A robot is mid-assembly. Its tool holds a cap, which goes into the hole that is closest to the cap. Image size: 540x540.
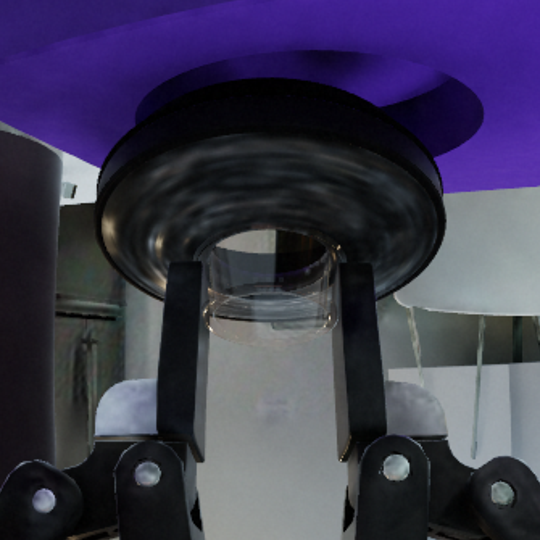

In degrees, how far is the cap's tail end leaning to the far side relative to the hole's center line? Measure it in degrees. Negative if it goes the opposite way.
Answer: -23
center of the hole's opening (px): (309, 129)
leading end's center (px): (269, 189)
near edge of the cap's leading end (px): (263, 77)
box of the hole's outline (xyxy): [135, 50, 484, 176]
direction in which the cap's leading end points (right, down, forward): [-0.06, -0.83, 0.56]
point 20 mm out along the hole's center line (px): (310, 212)
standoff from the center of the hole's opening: 14.6 mm
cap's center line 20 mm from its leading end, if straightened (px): (270, 276)
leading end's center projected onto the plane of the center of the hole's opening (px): (269, 129)
